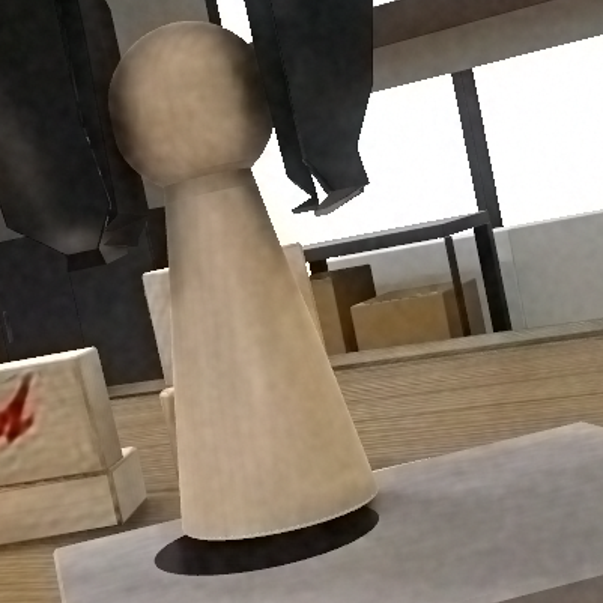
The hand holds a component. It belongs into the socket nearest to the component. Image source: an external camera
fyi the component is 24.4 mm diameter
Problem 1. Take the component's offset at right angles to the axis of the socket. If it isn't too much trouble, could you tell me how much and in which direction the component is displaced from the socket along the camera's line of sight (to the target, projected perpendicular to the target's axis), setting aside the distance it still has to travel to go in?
8.5 mm away from the camera
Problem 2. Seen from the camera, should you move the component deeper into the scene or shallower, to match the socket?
Shallower
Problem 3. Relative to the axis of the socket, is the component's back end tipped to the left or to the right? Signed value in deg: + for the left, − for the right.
1
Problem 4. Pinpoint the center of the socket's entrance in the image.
(265, 537)
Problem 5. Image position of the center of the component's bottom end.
(280, 509)
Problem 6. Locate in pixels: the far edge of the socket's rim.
(261, 511)
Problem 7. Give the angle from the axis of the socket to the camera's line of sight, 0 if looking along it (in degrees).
76 deg
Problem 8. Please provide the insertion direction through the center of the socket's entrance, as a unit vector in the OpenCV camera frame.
[0.20, 0.98, 0.05]
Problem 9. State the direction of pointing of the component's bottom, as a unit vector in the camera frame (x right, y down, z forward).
[0.22, 0.98, 0.04]
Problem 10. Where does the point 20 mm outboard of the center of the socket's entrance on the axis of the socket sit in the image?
(230, 368)
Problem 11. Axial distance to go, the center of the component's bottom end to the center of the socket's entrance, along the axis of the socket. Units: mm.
0.8 mm
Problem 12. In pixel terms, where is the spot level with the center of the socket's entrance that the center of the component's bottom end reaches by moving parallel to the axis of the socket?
(281, 516)
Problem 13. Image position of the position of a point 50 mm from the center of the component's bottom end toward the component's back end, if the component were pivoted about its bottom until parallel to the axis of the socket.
(196, 106)
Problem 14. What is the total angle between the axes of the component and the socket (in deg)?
1 deg
